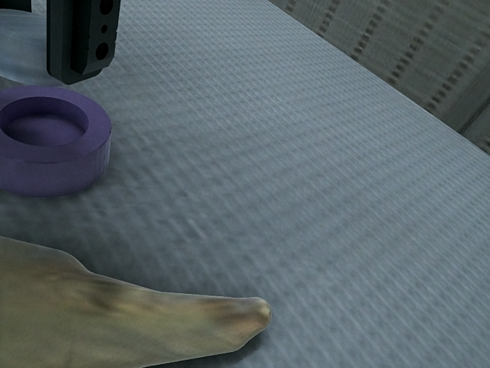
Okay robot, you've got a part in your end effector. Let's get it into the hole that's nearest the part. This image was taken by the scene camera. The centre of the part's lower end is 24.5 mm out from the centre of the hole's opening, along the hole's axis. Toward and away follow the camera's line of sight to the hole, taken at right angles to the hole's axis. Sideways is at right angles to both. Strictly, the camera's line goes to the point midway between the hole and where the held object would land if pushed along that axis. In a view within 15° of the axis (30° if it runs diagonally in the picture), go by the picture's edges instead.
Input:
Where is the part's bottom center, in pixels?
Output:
(32, 68)

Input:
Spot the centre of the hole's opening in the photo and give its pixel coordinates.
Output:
(45, 119)

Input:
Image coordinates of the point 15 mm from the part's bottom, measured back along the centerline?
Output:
(34, 29)

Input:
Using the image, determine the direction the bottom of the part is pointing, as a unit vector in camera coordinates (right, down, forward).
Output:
[-0.36, 0.79, 0.49]

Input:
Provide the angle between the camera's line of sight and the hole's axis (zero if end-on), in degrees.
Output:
52°

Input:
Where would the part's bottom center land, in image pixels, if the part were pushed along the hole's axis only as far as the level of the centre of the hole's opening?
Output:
(36, 119)

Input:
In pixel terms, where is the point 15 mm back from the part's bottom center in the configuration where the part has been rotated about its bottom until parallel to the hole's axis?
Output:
(28, 30)

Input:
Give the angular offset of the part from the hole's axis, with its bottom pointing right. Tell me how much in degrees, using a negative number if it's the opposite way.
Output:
-8

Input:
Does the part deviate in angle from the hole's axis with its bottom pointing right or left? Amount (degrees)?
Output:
Left, 8°

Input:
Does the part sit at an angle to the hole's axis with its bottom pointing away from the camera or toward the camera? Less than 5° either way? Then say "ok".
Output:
Toward

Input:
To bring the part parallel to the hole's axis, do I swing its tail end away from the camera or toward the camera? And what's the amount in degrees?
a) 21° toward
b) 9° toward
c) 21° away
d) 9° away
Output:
b

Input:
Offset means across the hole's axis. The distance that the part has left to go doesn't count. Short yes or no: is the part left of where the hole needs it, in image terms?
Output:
Yes

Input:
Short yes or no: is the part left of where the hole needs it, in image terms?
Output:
Yes
